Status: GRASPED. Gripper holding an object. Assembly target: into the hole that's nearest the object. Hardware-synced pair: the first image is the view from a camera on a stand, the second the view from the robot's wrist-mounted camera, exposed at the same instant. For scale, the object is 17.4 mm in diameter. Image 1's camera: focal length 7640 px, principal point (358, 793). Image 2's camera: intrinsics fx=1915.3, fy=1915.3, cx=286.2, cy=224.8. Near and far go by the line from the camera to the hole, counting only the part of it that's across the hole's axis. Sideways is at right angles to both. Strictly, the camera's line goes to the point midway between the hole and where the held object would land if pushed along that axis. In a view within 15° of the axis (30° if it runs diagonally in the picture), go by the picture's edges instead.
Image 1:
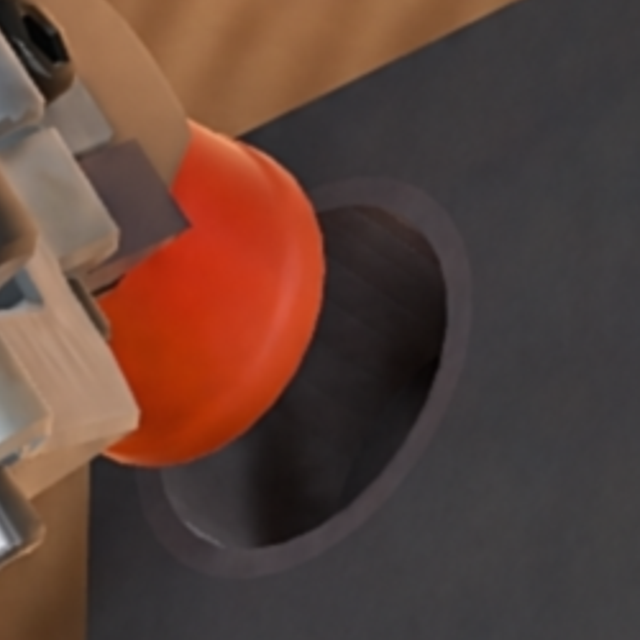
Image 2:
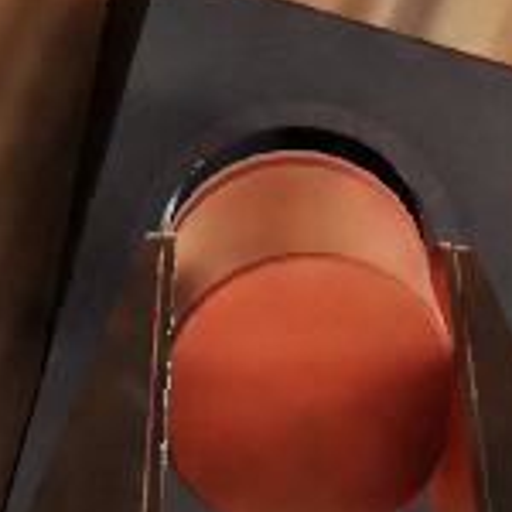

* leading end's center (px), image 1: (188, 307)
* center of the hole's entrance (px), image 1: (300, 376)
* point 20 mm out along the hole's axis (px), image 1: (43, 207)
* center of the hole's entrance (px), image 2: (296, 269)
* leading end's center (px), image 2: (292, 281)
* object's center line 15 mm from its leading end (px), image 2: (301, 352)
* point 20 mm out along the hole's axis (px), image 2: (298, 303)
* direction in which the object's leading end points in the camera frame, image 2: [-0.03, -0.24, 0.97]
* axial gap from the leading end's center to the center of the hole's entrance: 9 mm
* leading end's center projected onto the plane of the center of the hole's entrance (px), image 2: (292, 268)
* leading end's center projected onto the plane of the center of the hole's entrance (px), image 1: (296, 378)
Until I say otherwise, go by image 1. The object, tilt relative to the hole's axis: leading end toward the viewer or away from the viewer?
away
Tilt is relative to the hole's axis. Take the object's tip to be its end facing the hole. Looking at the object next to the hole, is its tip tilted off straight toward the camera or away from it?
Its tip is tilted off away from the camera.
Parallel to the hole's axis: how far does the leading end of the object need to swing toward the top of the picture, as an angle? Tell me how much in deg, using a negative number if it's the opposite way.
-3
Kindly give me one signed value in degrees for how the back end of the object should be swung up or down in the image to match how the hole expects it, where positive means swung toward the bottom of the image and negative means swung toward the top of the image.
-3°
